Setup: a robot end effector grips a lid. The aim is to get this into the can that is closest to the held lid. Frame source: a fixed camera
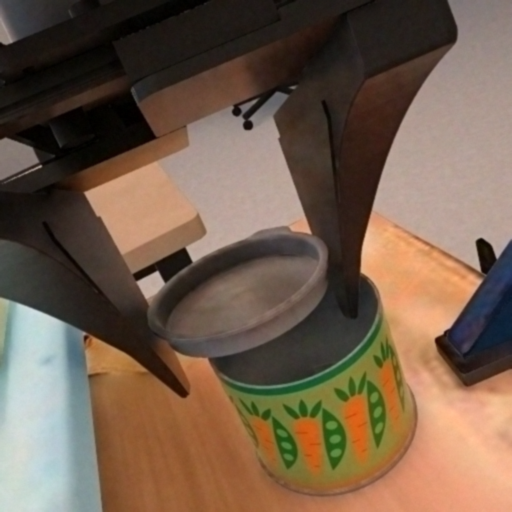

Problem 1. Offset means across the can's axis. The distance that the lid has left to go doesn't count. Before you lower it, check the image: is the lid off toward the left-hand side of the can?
Yes
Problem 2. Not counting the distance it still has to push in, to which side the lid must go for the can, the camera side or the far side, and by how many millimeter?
To the camera side, 4 mm.
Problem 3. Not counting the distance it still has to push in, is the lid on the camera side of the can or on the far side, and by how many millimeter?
On the far side, 4 mm.
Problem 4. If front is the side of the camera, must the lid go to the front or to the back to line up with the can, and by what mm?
To the front, 4 mm.
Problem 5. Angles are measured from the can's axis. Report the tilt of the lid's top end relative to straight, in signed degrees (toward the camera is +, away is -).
-6°
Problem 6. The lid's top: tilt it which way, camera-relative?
Toward the camera.
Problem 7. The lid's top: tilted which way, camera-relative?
Away from the camera.
